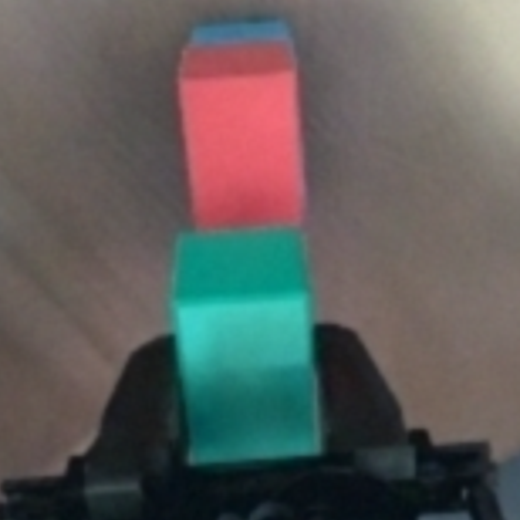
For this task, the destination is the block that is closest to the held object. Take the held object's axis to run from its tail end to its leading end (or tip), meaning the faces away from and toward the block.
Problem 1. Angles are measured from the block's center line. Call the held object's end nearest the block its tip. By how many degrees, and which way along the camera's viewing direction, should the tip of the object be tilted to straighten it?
5° away from the camera

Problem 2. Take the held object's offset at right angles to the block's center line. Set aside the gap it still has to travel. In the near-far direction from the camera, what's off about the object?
It's too far from the camera.
